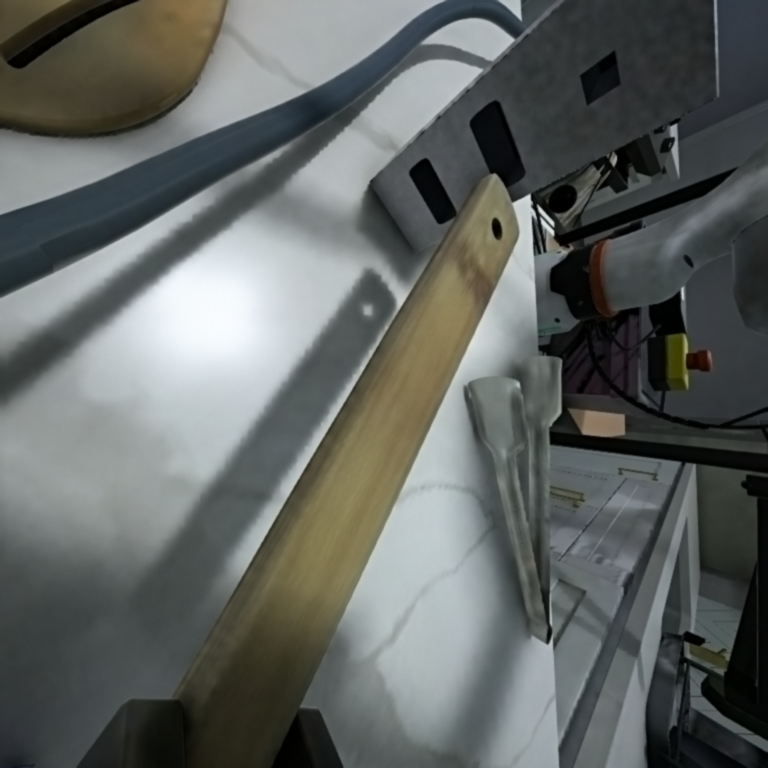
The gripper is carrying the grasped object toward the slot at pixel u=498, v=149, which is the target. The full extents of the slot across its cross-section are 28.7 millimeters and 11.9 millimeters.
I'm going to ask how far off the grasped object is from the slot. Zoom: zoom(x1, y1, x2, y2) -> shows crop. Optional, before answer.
zoom(250, 40, 670, 460)
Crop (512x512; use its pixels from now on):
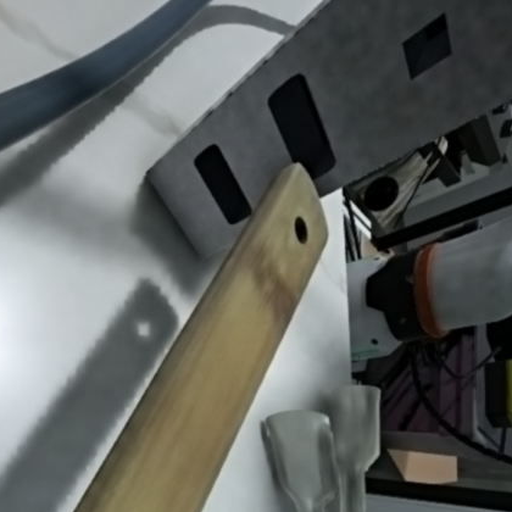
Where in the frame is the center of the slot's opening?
(302, 133)
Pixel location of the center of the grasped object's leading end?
(305, 199)
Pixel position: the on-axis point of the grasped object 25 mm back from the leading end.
(279, 247)
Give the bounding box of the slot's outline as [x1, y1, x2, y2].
[265, 68, 338, 186]
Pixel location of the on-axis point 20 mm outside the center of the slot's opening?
(282, 164)
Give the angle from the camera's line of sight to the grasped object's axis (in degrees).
29
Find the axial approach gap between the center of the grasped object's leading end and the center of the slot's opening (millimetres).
19.2
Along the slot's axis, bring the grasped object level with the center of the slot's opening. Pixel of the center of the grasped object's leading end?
(322, 168)
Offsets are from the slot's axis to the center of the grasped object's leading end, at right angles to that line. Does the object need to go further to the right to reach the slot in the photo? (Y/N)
N
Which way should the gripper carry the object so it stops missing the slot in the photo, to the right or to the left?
It should carry it to the left.
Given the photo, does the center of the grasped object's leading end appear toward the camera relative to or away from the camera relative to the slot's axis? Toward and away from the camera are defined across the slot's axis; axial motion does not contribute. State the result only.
Away
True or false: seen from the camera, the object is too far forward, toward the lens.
False
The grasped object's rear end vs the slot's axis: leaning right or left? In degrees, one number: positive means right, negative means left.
0
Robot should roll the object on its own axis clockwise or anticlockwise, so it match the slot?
anticlockwise
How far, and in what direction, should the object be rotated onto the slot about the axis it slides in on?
2 degrees counterclockwise
